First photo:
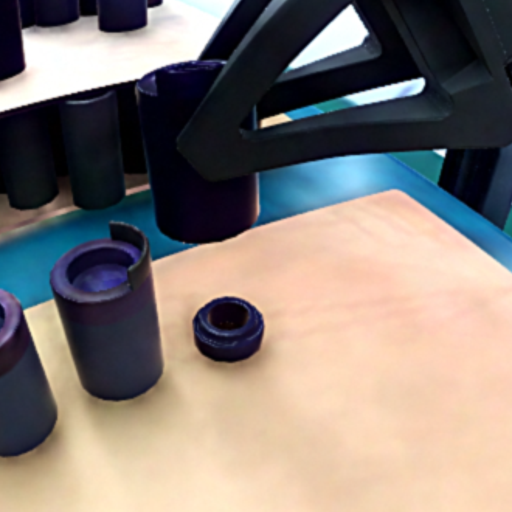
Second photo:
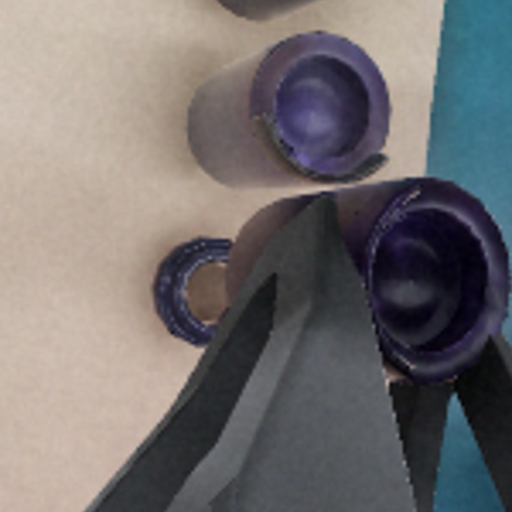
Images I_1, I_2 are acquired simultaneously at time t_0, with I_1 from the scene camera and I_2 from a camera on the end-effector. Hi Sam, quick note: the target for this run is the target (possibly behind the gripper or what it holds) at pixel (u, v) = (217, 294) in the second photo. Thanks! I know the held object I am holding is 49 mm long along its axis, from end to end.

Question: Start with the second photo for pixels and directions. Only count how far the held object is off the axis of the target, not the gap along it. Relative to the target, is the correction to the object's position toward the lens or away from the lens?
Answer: Toward the lens
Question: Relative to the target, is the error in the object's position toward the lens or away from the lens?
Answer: Away from the lens
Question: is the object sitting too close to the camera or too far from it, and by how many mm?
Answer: too far from the camera, 2 mm
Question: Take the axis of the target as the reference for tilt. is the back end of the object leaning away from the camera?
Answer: yes
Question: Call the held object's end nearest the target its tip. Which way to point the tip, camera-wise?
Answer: Away from the camera.
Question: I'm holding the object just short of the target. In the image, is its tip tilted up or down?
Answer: Down
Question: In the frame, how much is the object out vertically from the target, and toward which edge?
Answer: 6 mm, toward the top edge
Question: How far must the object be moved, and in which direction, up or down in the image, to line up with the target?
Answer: 6 mm down
